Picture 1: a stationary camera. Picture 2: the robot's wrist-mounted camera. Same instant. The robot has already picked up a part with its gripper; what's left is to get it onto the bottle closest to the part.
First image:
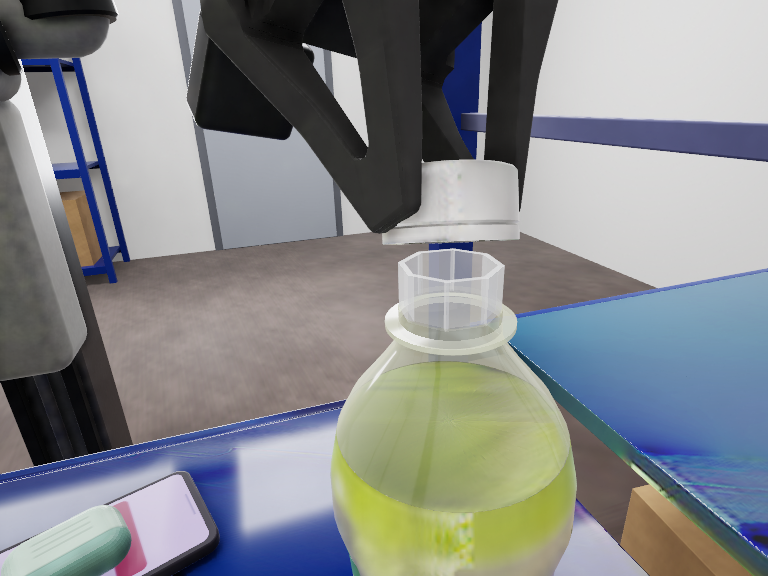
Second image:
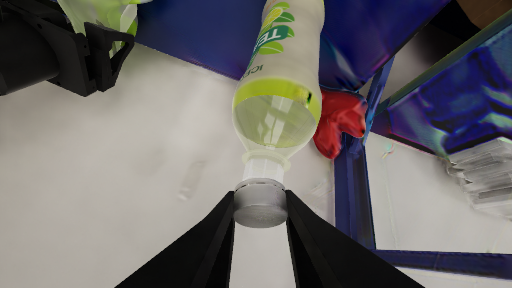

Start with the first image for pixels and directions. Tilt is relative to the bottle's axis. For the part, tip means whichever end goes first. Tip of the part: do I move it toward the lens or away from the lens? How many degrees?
Away from the lens, 17°
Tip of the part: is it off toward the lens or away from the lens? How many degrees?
Toward the lens, 17°
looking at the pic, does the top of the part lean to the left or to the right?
left
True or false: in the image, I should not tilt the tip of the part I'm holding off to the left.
False
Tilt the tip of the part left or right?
Left
